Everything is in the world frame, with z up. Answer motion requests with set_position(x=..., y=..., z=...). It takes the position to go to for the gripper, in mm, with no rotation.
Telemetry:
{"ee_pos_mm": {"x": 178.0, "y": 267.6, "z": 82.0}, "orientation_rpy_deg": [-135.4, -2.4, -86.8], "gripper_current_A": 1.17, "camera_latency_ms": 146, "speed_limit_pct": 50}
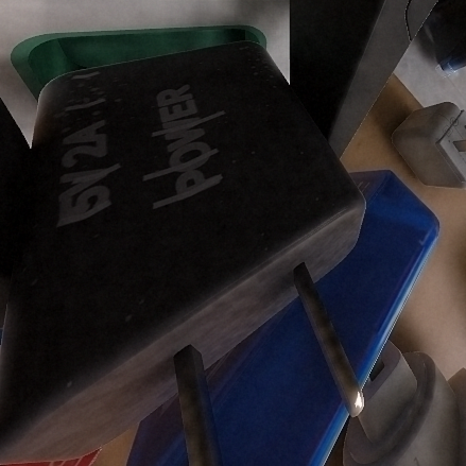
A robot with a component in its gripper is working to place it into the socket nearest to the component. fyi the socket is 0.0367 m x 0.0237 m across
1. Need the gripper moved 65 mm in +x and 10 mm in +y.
set_position(x=243.0, y=277.6, z=82.0)
